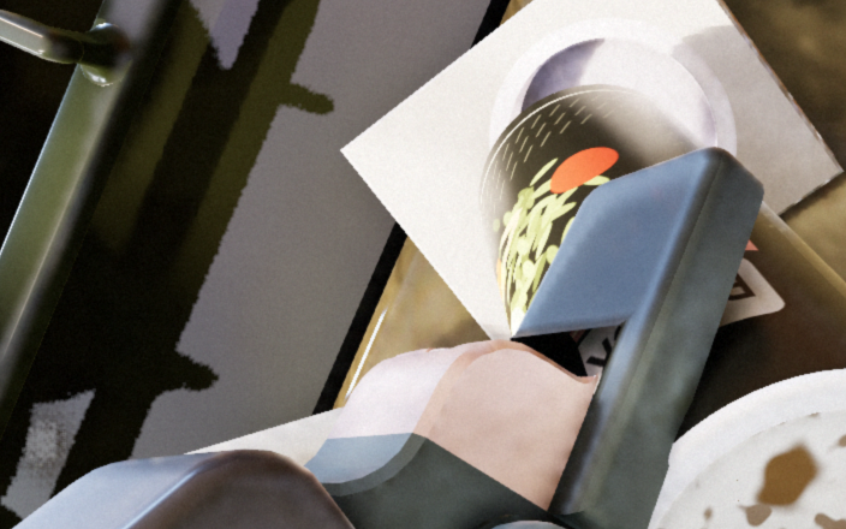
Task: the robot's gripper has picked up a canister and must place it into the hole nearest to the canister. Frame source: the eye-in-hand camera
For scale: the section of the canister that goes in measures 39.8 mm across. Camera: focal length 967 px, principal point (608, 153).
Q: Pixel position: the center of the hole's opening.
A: (611, 144)
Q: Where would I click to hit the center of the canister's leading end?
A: (592, 194)
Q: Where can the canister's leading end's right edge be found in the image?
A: (702, 184)
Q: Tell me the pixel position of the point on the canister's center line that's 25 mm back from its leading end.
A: (626, 253)
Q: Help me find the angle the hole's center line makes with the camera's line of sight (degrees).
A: 12
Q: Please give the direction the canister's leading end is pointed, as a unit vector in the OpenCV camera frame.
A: [-0.22, -0.32, 0.92]
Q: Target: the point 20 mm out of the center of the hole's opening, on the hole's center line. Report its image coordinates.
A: (601, 167)
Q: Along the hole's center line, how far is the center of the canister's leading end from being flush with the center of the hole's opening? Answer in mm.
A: Hard to tell from nearly end-on: roughly 10 to 29 mm. A look from the side would help.
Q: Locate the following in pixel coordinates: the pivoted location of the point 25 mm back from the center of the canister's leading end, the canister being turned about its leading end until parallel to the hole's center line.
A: (574, 236)
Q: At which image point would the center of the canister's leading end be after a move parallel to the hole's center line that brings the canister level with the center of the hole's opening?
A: (602, 169)
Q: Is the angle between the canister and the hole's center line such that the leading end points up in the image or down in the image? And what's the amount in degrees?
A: 7° up
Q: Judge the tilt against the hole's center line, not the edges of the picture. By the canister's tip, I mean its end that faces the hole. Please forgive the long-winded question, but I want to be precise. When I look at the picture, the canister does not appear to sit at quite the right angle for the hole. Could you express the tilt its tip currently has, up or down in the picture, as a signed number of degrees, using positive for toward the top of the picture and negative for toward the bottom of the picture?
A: +7°
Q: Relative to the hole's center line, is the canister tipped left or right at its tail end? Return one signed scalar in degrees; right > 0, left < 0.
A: 18
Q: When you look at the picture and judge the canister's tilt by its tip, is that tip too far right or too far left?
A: The tip is too far left.
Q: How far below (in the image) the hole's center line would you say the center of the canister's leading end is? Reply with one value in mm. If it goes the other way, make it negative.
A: 5.0
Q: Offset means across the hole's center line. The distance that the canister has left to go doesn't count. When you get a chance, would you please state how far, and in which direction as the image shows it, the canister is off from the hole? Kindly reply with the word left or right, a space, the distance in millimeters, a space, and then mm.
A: left 1.8 mm
